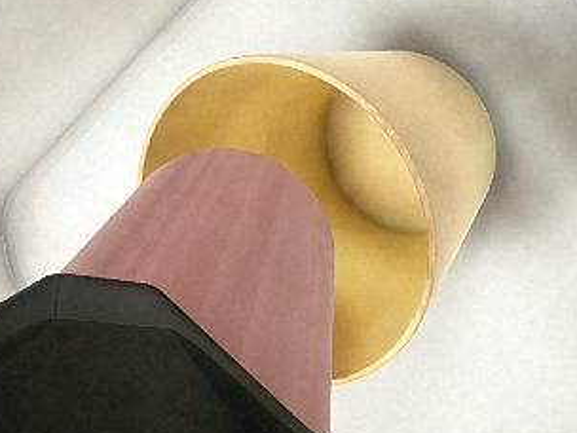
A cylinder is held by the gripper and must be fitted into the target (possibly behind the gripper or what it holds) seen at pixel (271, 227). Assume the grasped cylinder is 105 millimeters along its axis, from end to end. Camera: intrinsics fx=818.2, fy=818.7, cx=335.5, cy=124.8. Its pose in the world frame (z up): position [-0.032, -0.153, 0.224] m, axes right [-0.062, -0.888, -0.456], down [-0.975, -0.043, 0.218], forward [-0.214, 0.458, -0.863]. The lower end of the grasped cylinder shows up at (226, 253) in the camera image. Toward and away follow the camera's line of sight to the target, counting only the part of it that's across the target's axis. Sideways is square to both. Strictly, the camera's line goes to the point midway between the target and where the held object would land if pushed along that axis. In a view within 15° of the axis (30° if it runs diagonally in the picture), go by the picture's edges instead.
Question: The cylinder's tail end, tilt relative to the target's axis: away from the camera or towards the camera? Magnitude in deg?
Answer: 24 degrees towards

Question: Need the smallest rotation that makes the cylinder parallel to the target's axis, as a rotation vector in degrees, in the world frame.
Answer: [-27, -1, 0]

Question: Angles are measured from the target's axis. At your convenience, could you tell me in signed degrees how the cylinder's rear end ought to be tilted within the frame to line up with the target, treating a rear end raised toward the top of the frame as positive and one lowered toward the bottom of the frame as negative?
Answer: +13°

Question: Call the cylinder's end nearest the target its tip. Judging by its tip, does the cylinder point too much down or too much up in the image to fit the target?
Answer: up

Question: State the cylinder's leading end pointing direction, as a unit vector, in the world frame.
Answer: [-0.02, 0.45, -0.89]

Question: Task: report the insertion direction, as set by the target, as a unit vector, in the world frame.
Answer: [0.00, 0.00, -1.00]

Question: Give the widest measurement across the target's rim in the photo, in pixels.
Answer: 334

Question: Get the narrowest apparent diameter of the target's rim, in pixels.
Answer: 265

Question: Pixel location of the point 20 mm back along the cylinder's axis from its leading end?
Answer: (210, 291)

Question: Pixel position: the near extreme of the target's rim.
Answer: (397, 149)

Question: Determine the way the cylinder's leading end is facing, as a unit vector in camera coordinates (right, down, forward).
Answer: [0.01, -0.19, 0.98]

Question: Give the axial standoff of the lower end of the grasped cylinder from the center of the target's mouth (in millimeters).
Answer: 17.3

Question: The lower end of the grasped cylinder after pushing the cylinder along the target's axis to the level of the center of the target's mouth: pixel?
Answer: (270, 225)

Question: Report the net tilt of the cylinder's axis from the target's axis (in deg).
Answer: 27
